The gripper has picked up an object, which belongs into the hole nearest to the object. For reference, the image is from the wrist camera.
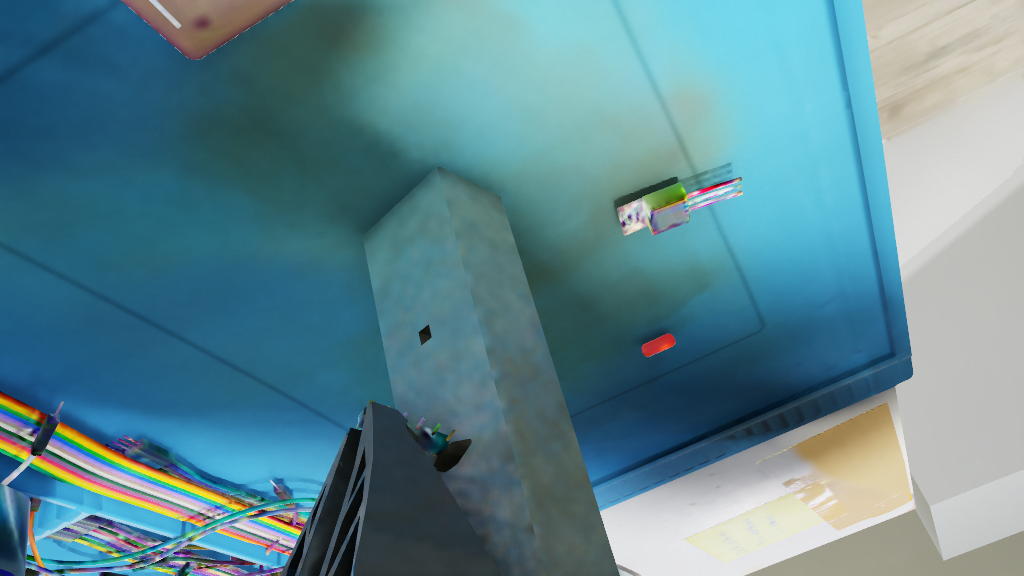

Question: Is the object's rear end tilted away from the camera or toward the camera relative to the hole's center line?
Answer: Away
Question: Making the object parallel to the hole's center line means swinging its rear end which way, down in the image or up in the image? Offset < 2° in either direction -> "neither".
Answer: Down
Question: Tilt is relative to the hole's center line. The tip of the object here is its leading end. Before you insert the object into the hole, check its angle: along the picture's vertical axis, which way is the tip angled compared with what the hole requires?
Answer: Down
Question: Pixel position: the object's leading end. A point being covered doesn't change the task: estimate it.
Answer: x=448, y=445
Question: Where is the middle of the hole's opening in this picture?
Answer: x=451, y=455
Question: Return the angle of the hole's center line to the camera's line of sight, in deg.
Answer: 47.8°
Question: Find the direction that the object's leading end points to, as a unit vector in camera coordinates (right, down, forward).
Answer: [0.80, 0.39, 0.46]
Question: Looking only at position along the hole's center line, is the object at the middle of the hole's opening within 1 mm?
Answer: Yes
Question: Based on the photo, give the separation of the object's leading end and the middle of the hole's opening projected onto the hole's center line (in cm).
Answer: 0.06 cm
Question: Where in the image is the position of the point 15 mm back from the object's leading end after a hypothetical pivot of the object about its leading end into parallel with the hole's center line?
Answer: x=380, y=431
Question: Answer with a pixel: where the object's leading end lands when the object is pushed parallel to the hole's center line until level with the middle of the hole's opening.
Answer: x=451, y=445
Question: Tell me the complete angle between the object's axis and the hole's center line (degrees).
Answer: 16.3°
